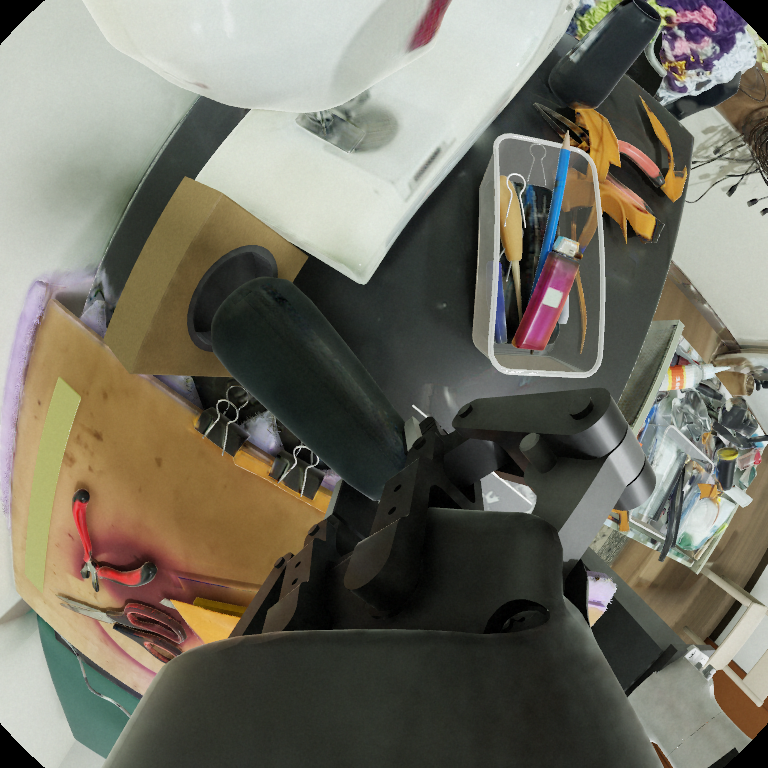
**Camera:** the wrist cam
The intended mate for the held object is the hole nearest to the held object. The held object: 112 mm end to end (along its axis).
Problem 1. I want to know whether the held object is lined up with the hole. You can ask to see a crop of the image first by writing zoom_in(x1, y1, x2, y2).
zoom_in(140, 220, 530, 610)
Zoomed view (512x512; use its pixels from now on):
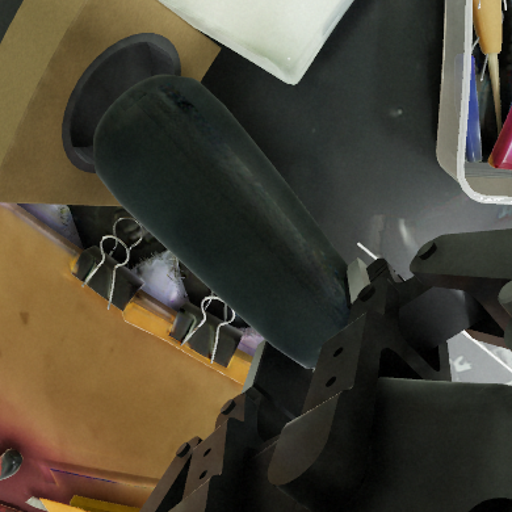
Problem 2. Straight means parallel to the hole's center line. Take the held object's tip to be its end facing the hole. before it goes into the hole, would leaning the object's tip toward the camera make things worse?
yes
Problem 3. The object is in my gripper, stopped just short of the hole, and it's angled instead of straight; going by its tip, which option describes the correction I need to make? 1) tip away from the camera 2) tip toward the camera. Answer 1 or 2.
1
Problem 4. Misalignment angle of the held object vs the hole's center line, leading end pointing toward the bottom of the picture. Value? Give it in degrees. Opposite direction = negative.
-11
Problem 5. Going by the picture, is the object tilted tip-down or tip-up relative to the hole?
tip-up
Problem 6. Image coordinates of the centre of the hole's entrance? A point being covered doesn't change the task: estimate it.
(125, 105)
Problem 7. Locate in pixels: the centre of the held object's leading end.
(136, 114)
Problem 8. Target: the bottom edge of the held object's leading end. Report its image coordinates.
(98, 153)
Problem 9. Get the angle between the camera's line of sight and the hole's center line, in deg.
52°
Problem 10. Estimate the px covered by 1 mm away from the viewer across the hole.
1.6
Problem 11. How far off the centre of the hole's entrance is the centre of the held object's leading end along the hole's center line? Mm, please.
6.9 mm
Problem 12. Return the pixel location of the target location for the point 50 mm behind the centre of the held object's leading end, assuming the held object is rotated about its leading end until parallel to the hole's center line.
(234, 186)
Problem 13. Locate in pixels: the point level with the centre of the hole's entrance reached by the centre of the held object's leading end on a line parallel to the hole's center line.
(124, 106)
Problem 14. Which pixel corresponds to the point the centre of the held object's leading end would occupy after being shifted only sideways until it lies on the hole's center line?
(136, 114)
